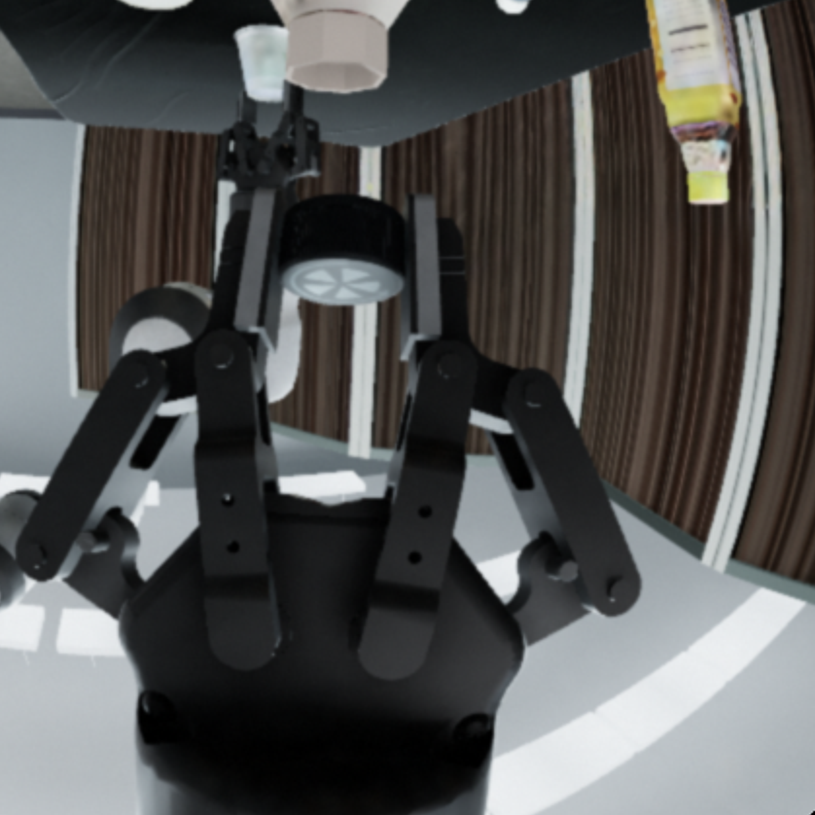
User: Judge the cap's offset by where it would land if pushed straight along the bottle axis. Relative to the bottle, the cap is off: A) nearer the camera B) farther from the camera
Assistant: B

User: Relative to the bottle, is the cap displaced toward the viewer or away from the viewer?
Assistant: Away from the viewer

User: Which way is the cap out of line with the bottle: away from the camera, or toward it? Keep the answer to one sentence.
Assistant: It is out of line away from the camera.

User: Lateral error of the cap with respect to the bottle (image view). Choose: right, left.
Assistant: Right

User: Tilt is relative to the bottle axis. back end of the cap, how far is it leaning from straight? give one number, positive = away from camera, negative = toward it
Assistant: -27°

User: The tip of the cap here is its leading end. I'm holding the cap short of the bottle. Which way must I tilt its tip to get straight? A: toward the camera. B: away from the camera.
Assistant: A
